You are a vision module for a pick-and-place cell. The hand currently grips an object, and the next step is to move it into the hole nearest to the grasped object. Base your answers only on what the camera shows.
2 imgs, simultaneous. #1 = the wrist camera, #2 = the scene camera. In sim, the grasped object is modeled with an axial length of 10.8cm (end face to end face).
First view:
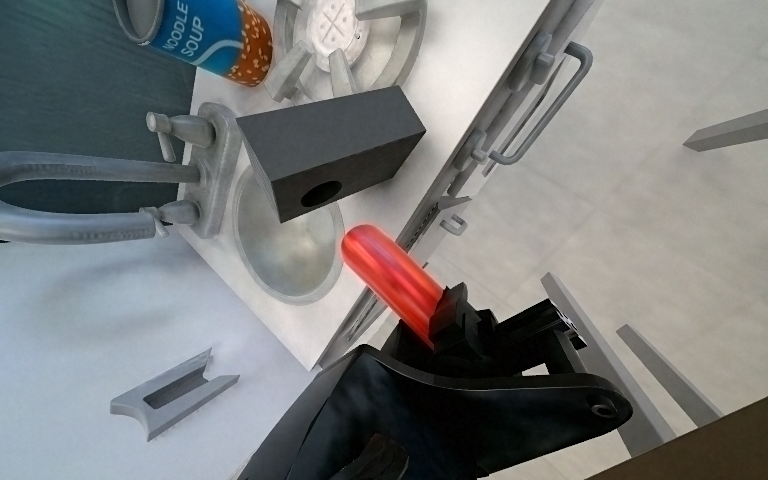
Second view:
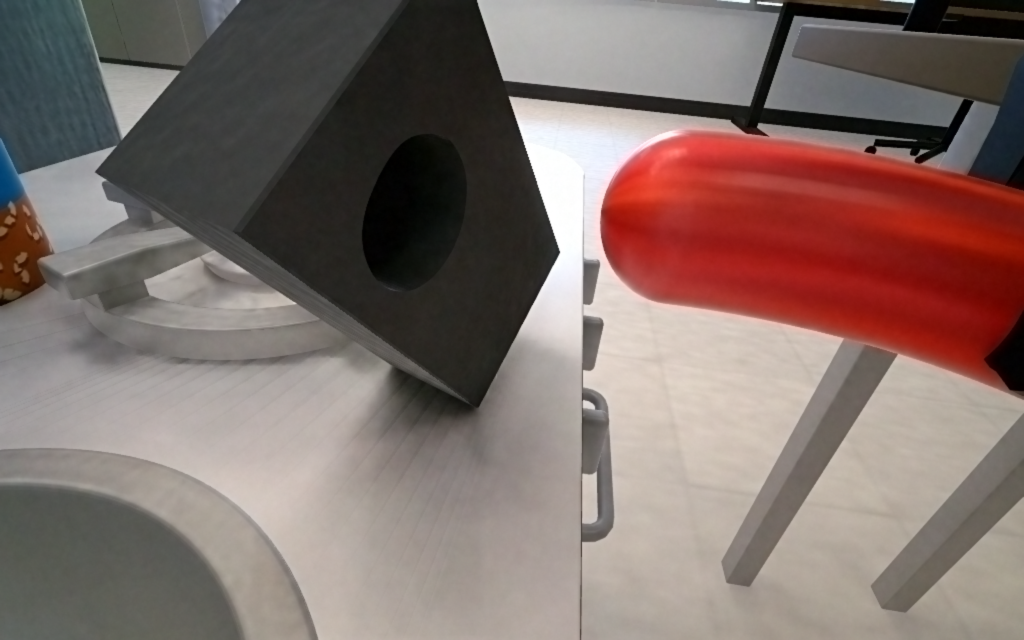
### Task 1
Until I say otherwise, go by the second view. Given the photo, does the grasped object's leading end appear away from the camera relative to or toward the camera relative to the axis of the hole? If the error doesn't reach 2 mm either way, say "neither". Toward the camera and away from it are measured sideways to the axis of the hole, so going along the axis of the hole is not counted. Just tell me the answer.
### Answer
Away

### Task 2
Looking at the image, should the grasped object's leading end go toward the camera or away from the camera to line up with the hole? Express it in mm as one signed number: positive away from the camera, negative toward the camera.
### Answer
-5
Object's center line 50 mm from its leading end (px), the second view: (944, 305)
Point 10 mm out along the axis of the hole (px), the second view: (467, 230)
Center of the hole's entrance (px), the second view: (421, 215)
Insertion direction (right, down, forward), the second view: [-0.85, -0.34, 0.40]
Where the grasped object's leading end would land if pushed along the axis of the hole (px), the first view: (321, 184)
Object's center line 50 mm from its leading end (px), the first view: (416, 299)
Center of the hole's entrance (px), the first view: (321, 194)
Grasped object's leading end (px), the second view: (606, 191)
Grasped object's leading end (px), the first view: (348, 232)
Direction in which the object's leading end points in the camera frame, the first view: [-0.71, -0.70, 0.03]

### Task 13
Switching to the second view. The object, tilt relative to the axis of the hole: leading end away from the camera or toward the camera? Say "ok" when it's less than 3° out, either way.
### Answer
Toward

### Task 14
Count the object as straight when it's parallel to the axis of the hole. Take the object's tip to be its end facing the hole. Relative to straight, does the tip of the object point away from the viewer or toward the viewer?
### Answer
toward
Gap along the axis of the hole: 29 mm

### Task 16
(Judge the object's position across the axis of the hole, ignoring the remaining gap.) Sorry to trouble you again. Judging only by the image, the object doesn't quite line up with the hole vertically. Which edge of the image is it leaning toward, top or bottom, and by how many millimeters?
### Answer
Top, 12 mm

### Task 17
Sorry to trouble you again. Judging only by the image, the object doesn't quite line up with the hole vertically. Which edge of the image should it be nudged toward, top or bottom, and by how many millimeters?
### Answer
Bottom, 12 mm

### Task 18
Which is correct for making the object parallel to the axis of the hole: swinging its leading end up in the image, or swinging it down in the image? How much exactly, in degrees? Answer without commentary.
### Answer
Down, 3°
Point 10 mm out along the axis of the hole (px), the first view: (330, 208)
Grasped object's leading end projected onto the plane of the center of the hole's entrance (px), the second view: (453, 152)

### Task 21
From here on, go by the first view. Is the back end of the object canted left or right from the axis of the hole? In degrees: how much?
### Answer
Right, 15°

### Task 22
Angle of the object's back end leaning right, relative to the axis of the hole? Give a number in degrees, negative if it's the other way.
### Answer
15
